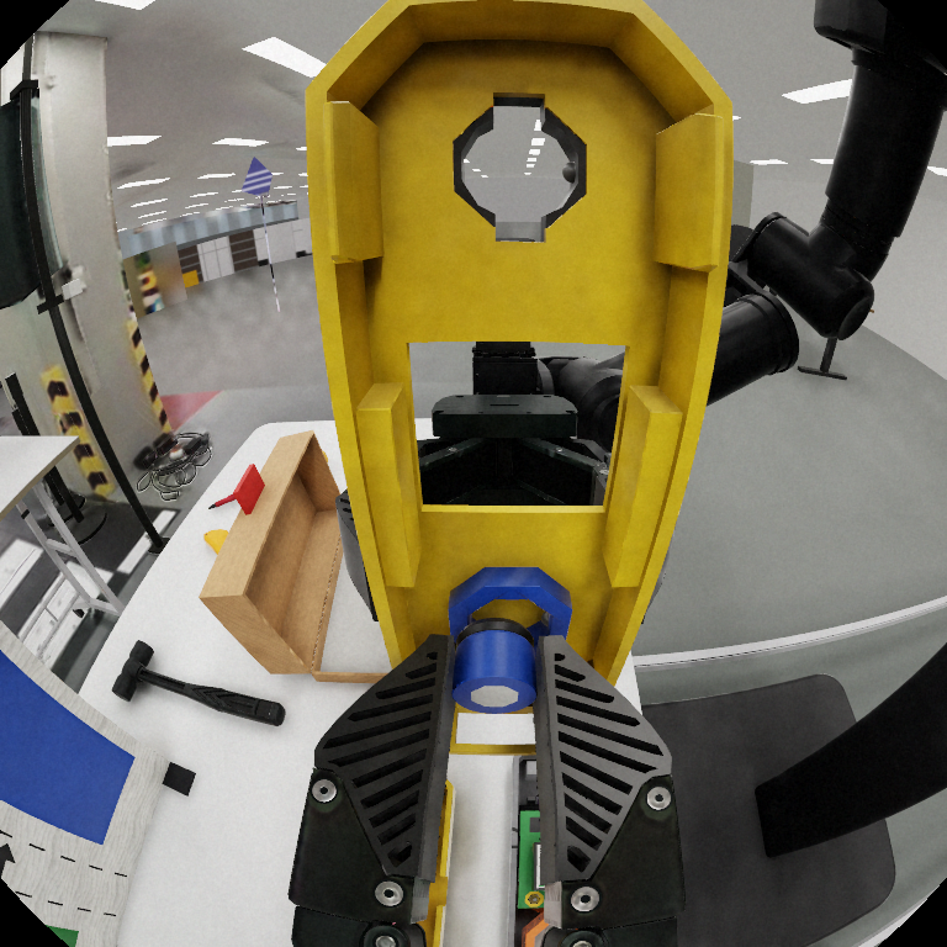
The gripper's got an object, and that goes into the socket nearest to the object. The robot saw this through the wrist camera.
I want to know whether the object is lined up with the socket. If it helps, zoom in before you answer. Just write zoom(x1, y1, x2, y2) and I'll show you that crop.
zoom(440, 560, 660, 780)
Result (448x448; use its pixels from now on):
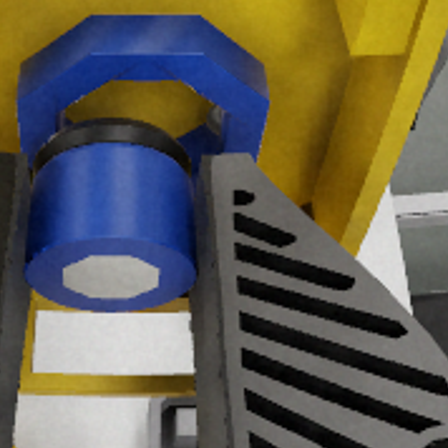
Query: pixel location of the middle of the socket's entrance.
[141, 137]
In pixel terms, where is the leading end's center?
[112, 157]
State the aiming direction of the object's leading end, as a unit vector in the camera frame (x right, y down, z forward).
[0.04, -0.54, 0.84]
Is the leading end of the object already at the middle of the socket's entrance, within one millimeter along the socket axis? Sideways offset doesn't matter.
no
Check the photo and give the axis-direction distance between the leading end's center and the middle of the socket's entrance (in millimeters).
5 mm
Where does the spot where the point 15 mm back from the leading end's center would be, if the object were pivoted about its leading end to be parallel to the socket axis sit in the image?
[112, 247]
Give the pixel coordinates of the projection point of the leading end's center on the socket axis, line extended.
[141, 166]
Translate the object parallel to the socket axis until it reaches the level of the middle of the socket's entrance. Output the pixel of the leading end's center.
[112, 128]
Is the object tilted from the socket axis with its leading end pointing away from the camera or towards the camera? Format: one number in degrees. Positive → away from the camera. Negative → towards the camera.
-2
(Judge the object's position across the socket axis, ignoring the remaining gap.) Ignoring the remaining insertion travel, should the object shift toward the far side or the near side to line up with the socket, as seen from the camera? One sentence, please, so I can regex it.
It should shift toward the far side.
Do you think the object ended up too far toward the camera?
Yes
